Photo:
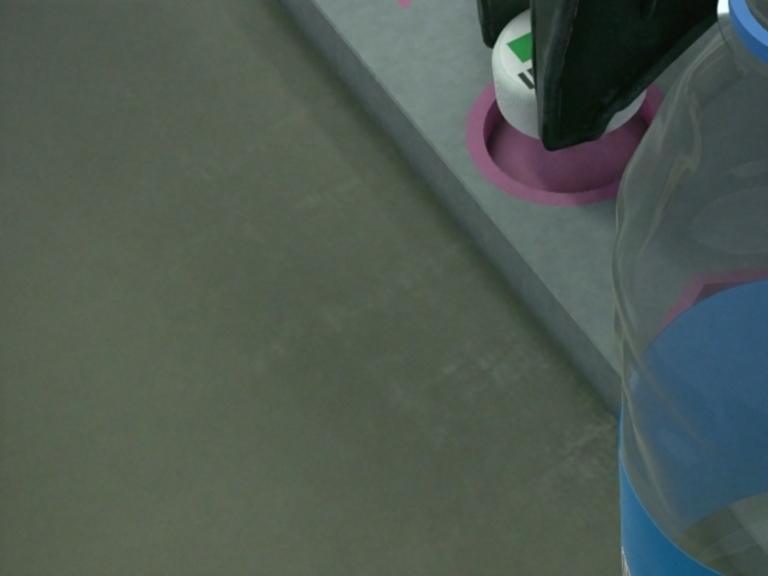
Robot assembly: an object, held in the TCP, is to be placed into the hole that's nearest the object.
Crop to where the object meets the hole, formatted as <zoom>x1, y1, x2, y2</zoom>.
<zoom>408, 0, 768, 360</zoom>
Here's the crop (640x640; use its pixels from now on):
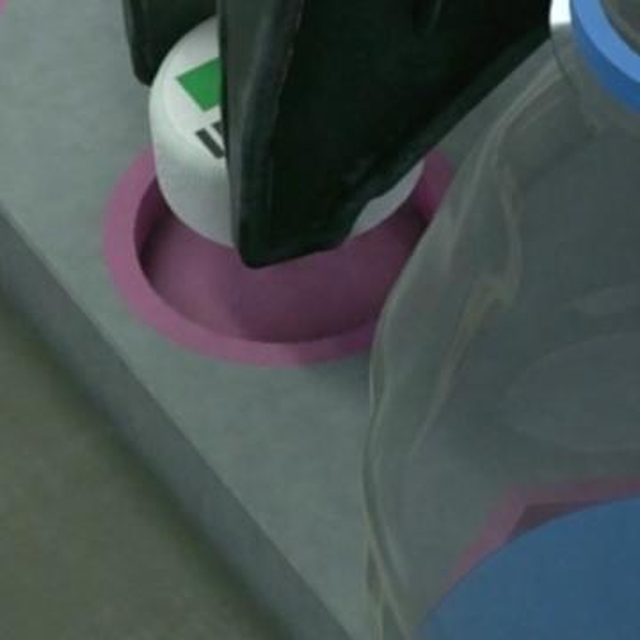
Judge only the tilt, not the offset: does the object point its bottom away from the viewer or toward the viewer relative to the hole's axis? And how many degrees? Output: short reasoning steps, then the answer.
If it were straight, the object would be seen about 43° from end-on
It's seen about 45° from end-on
Its top leans 45 - 43 = 2° away from the viewer, so its bottom points toward the viewer
=> toward, 2°
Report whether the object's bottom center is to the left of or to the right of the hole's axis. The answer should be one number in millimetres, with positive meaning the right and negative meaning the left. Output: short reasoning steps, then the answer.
Bottom at (291, 154), hole at (285, 228)
Gap along the axis ≈ 11.2 mm
Pushed straight in, it lands at (294, 217)
Its miss has a component of 9.7 px to the right
Scale that way ≈ 8.18 px/mm
Offset = 9.7 / 8.18 = 1.2 mm
=> 1.2
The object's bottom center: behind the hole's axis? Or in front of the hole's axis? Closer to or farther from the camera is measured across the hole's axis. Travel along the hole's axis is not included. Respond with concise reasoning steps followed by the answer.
Bottom at (291, 154), hole at (285, 228)
Gap along the axis ≈ 11.2 mm
Pushed straight in, it lands at (294, 217)
Its miss has a component of 10.2 px away from the viewer
Scale that way ≈ 6.03 px/mm
Offset = 10.2 / 6.03 = 1.7 mm
=> behind
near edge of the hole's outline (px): (292, 342)
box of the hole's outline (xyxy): [133, 117, 438, 342]
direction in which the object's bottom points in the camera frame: [0.15, 0.65, 0.75]
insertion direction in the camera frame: [0.09, 0.63, 0.77]
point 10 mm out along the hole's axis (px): (282, 172)
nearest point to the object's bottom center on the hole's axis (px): (281, 165)
